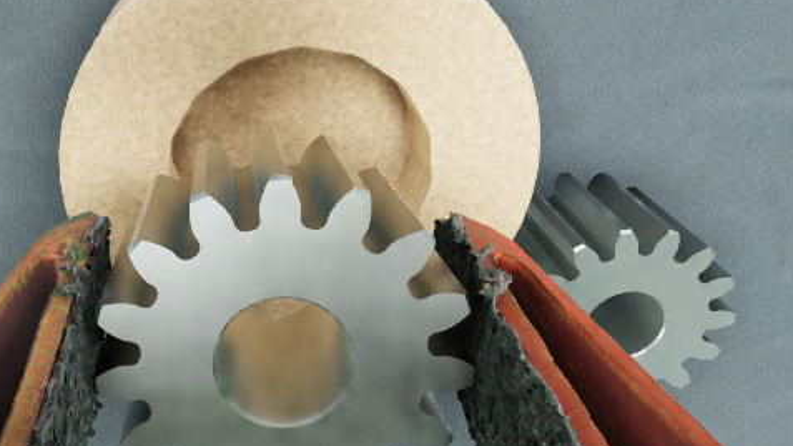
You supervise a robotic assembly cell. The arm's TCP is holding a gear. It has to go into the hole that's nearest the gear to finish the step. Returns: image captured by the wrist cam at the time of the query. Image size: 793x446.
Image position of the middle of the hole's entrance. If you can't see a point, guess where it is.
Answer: (299, 175)

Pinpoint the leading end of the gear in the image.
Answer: (269, 269)

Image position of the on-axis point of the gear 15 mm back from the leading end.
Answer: (276, 319)

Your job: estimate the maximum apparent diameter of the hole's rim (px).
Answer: 267 px

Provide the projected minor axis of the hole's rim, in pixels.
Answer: 237 px

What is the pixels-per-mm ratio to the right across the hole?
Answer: 5.6

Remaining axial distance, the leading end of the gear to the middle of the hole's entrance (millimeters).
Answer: 27.5 mm

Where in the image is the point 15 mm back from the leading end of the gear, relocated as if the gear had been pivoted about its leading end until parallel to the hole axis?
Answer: (279, 337)

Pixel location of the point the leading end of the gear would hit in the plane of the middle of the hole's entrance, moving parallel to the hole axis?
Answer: (256, 183)

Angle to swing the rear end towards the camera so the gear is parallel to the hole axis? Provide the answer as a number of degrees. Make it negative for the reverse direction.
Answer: -10

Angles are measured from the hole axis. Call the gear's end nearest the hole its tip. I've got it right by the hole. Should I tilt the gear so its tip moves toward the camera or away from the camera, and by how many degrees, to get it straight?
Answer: Tip toward the camera, 10°

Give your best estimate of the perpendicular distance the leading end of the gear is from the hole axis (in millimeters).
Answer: 7.9 mm
